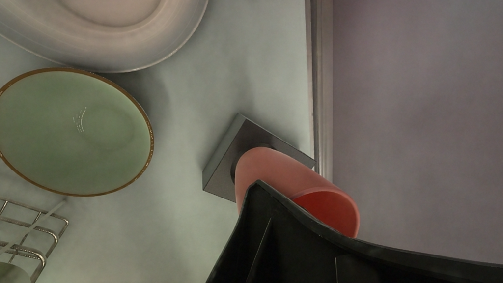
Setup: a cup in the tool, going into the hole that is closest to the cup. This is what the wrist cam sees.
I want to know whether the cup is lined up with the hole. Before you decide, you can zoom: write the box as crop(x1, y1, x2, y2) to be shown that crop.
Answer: crop(180, 100, 290, 210)
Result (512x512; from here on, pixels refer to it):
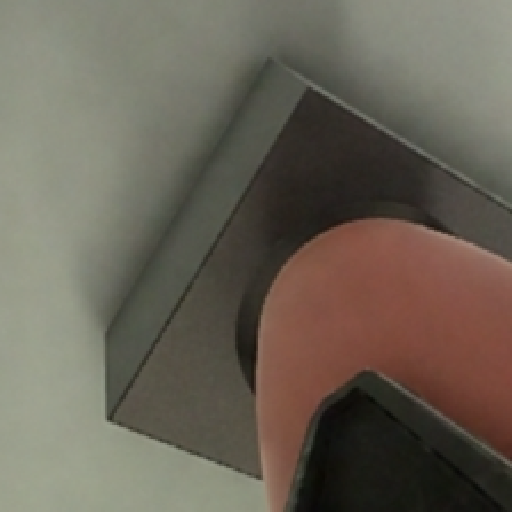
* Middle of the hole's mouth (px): [362, 324]
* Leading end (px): [365, 318]
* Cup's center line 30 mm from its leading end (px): [406, 379]
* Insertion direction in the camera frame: [-0.26, -0.29, 0.92]
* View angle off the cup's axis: 31.7 degrees
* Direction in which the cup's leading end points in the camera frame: [-0.26, -0.30, 0.92]
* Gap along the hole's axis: 2.08 cm
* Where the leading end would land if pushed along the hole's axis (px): [342, 285]
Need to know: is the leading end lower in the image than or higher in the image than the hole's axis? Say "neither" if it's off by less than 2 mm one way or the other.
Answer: Higher
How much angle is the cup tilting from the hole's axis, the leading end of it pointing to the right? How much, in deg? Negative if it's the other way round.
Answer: 0.0
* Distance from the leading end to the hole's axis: 1.37 cm
